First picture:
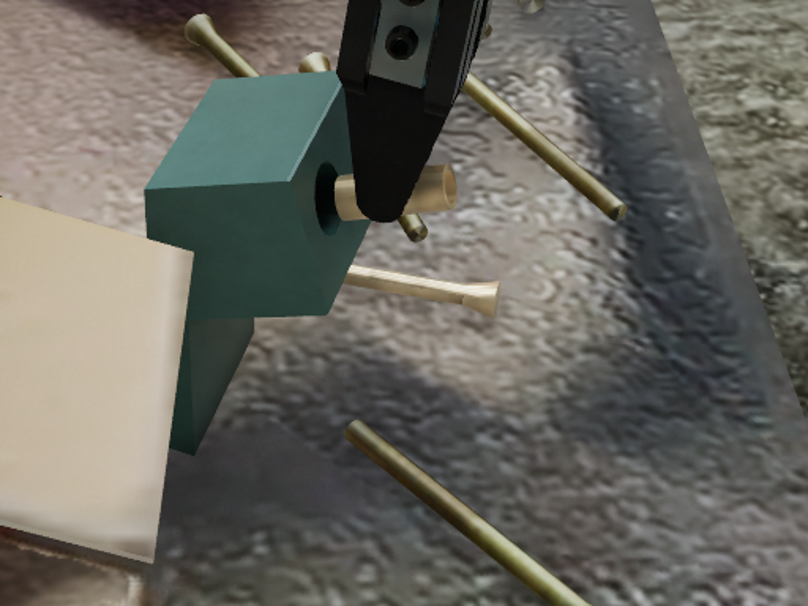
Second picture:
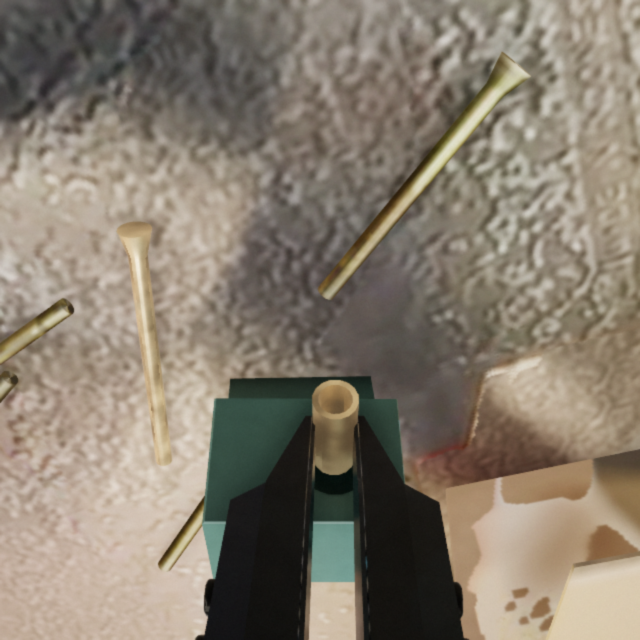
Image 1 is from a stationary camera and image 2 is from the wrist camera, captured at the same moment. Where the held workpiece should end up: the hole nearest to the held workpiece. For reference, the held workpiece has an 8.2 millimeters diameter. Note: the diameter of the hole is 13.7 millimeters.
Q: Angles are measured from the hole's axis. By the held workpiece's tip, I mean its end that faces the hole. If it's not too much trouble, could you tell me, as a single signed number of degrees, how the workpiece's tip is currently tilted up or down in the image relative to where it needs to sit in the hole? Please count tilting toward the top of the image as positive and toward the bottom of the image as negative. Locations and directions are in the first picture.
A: -3°

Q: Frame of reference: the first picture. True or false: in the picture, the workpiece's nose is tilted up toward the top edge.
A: False

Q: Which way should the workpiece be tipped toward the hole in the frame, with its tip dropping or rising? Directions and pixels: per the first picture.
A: rising
